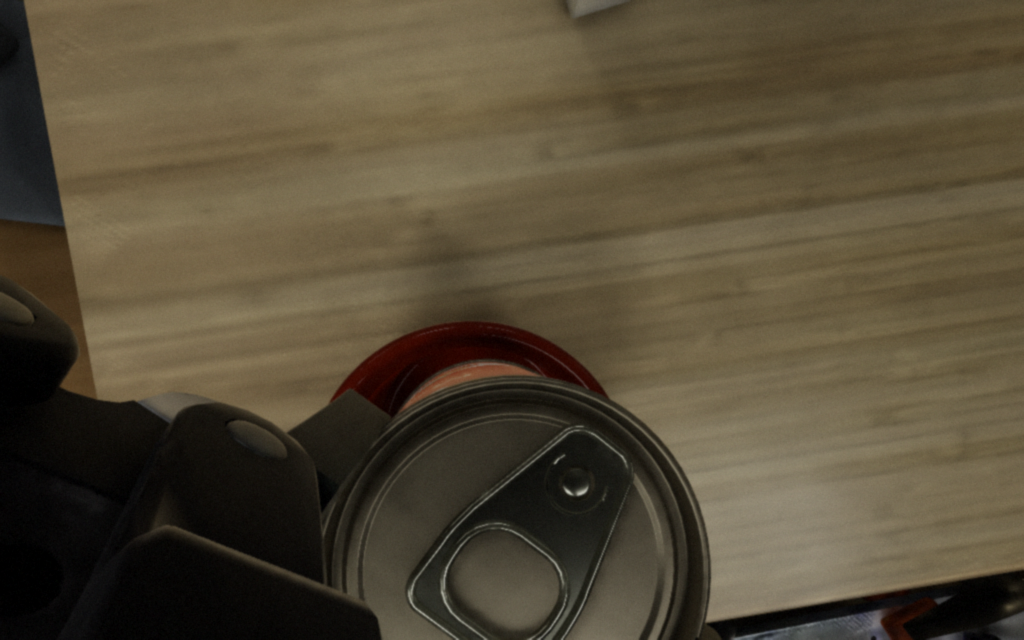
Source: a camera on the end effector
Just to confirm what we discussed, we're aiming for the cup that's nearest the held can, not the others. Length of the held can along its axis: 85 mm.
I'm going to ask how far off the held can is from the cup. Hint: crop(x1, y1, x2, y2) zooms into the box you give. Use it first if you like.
crop(220, 10, 850, 640)
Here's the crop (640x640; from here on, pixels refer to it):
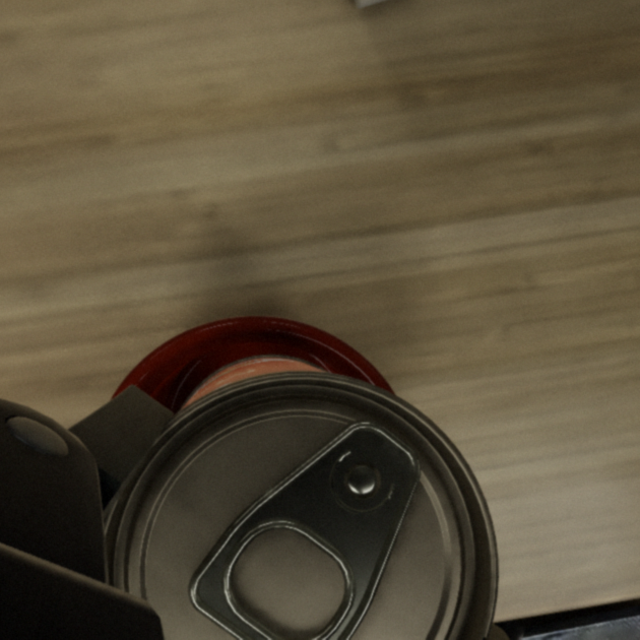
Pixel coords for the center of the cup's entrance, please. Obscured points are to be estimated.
(255, 482)
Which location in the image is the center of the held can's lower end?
(270, 455)
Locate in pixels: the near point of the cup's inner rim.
(262, 332)
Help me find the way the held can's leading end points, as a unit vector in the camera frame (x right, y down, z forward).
[-0.09, 0.03, 1.00]
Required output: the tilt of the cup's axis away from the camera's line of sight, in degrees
17°
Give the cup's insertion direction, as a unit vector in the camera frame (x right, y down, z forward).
[-0.04, -0.04, 1.00]
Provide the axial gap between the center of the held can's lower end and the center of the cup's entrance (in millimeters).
8 mm
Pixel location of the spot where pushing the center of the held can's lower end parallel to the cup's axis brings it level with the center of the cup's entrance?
(270, 448)
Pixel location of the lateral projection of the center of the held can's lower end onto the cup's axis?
(254, 492)
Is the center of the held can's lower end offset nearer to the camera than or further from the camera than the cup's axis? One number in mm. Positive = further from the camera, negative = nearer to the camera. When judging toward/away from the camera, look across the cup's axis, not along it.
-10
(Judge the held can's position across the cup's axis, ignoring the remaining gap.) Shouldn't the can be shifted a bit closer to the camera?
No
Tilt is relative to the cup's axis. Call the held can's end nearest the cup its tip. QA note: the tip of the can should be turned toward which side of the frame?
Right
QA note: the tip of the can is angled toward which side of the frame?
Left
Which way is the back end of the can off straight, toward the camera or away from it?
Toward the camera, by 4°.
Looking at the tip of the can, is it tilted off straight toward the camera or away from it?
Away
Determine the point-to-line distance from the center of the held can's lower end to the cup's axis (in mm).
11 mm
